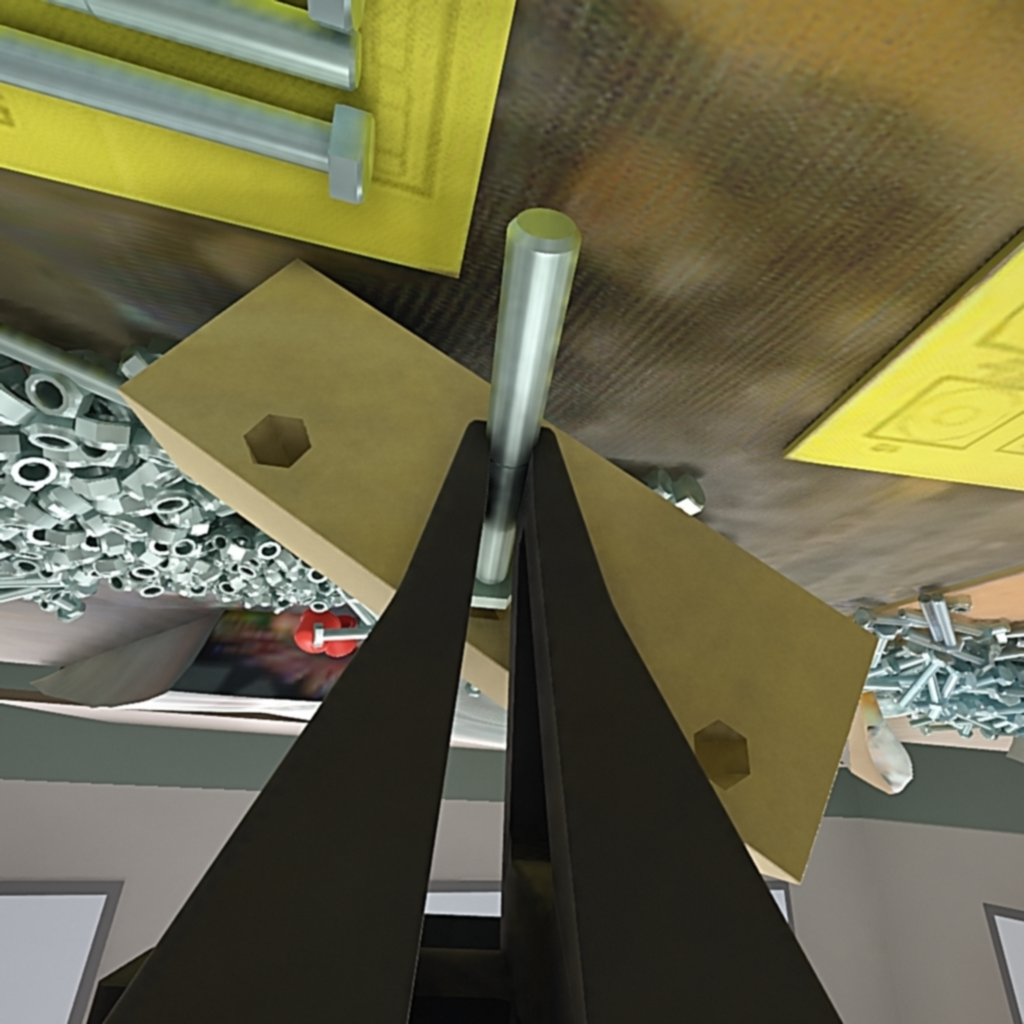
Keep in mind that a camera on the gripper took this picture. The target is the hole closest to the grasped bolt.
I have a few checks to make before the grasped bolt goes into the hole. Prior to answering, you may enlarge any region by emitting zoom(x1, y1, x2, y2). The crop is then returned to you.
zoom(330, 390, 660, 720)
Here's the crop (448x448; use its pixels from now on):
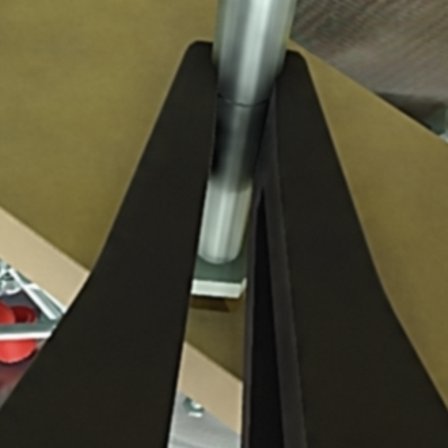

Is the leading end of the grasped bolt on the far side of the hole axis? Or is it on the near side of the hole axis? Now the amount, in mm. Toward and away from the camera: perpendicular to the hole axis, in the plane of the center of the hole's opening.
0.2 mm to the near side

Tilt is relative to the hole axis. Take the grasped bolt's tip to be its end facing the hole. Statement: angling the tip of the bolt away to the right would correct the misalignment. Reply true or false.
false

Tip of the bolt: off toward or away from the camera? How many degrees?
Toward, 9°

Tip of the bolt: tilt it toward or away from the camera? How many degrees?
Away, 9°

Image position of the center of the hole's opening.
(213, 269)

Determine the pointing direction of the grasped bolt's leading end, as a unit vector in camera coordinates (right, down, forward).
[-0.11, 0.58, 0.81]

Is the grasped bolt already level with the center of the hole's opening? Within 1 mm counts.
no

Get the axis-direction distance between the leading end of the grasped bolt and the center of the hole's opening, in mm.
5.5

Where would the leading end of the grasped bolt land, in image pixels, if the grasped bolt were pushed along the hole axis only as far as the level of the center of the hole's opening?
(211, 269)

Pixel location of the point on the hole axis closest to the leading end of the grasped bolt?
(217, 258)
